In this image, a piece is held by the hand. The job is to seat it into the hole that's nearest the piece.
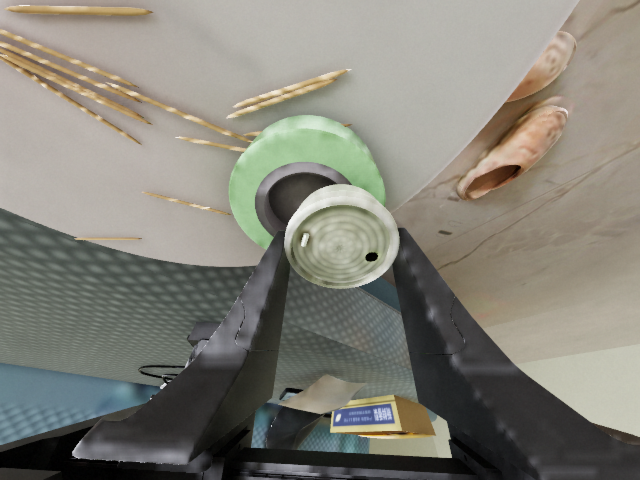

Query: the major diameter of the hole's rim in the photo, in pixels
87 px
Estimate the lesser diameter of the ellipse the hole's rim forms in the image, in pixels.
71 px
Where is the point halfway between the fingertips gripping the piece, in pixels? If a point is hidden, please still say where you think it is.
[338, 233]
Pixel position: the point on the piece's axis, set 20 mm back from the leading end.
[340, 251]
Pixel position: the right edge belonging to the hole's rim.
[350, 214]
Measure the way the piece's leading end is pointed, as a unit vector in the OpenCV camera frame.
[0.04, -0.57, 0.82]
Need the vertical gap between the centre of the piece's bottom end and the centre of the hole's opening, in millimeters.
18 mm
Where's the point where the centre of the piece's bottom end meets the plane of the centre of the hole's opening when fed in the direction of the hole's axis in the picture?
[337, 208]
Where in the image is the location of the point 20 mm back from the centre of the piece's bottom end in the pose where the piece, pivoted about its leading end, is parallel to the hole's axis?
[341, 256]
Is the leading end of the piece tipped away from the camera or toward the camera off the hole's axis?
Away
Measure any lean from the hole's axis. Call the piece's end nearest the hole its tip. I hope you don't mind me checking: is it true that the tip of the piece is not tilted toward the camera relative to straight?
Yes
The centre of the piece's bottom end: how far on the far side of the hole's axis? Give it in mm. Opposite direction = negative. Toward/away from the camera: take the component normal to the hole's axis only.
-4
